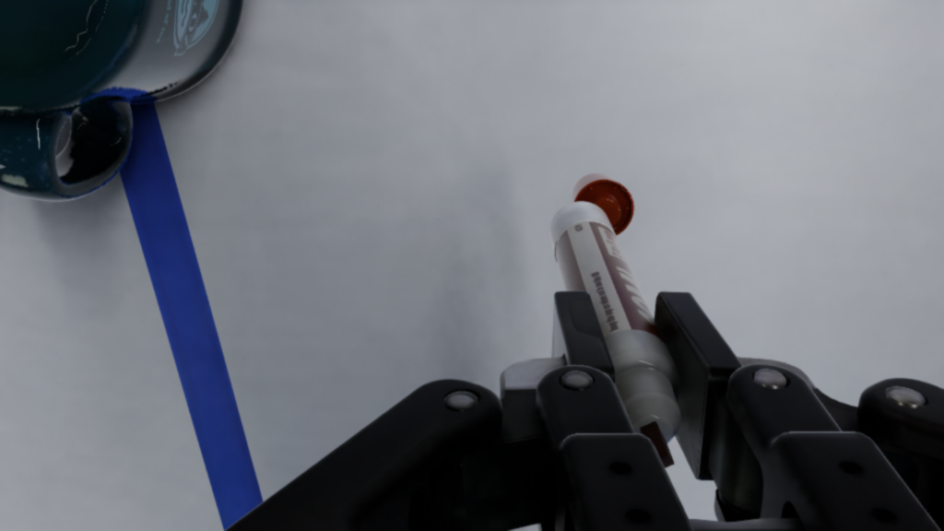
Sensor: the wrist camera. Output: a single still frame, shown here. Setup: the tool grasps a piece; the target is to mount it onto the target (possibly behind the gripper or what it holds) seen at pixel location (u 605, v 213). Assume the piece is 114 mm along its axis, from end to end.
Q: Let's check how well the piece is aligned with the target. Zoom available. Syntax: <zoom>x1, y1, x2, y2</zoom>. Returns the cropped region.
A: <zoom>500, 160, 650, 310</zoom>
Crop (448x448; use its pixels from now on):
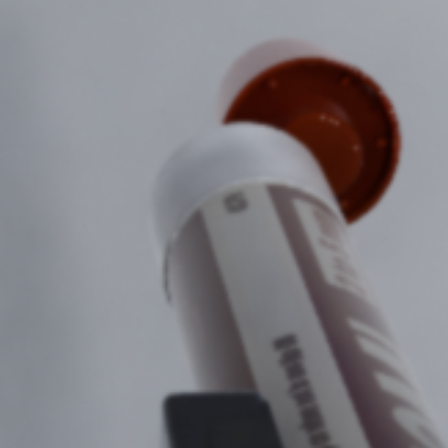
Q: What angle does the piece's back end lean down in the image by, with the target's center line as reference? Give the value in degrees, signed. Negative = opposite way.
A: 6.8
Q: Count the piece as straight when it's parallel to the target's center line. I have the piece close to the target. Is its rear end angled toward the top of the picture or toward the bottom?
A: Bottom
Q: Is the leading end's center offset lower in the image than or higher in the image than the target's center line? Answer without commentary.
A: Lower
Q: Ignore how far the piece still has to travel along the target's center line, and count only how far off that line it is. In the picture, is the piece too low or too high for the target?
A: It's too low in the picture.
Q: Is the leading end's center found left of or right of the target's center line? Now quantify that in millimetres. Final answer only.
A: Left, 7.8 mm
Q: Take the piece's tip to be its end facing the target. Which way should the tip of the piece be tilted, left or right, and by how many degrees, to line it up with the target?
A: Right, 1.8 degrees
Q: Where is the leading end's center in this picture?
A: (238, 207)
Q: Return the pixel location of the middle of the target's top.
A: (316, 158)
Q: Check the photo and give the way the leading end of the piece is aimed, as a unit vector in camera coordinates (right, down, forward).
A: [0.00, -0.38, 0.92]
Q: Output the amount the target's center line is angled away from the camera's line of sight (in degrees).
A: 14.2°
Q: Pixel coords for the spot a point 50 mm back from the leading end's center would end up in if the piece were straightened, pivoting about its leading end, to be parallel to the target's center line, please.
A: (299, 353)
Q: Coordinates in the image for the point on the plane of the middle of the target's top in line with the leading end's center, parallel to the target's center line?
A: (235, 202)
